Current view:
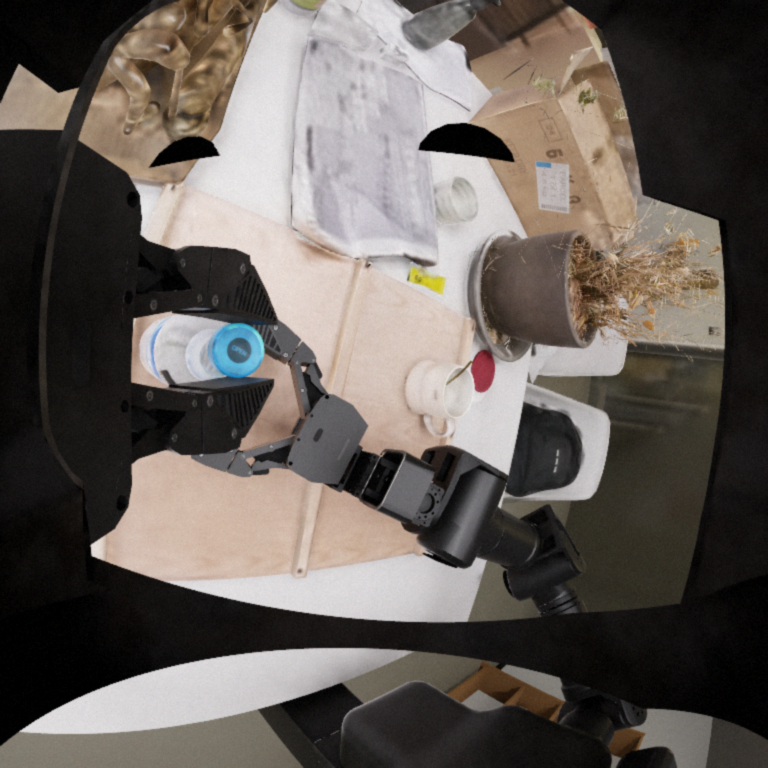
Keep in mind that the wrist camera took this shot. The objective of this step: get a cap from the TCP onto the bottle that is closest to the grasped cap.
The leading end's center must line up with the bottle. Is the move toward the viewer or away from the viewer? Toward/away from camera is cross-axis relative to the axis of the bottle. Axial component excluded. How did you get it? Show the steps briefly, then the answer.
Leading end at [232, 349], bottle at [218, 356]
Gap along the axis ≈ 3.9 mm
Pushed straight on, it lands at [230, 349]
Its miss has a component of 11.5 px away from the viewer
Scale that way ≈ 1.56 px/mm
Offset = 11.5 / 1.56 = 7.4 mm
Final answer: Toward
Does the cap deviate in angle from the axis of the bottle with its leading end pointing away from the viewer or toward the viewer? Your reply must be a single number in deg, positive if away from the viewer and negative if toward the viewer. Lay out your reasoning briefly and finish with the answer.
If it were straight, the cap would be seen about 19° from end-on
It's seen about 13° from end-on
Its back end leans 19 - 13 = 6° toward the viewer, so its leading end points away from the viewer
Final answer: 6
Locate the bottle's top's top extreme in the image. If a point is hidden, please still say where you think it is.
[221, 335]
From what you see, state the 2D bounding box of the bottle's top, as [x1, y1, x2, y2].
[198, 335, 237, 378]
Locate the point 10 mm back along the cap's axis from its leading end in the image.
[236, 350]
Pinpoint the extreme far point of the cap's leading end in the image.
[257, 353]
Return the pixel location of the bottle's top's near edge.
[198, 354]
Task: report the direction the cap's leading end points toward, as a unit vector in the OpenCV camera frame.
[-0.58, -0.10, 0.81]
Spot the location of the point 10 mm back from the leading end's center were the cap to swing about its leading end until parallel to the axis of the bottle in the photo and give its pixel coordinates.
[238, 350]
